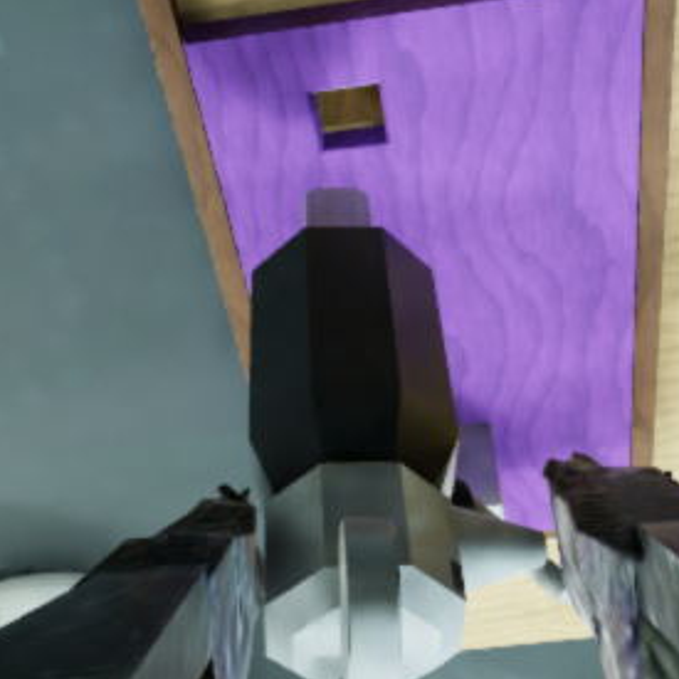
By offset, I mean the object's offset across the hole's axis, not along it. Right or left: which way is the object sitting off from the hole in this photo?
left

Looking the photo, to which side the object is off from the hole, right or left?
Left

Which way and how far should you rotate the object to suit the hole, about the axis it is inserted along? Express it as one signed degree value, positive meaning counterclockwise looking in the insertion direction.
+10°

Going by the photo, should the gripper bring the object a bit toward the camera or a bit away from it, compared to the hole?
A bit toward the camera, 5.0 mm.

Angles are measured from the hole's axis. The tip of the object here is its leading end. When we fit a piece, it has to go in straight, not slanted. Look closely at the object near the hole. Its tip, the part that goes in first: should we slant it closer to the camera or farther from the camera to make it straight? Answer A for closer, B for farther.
A

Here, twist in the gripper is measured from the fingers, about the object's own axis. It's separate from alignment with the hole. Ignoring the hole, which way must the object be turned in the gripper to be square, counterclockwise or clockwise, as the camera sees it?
It must be turned counterclockwise in the gripper.
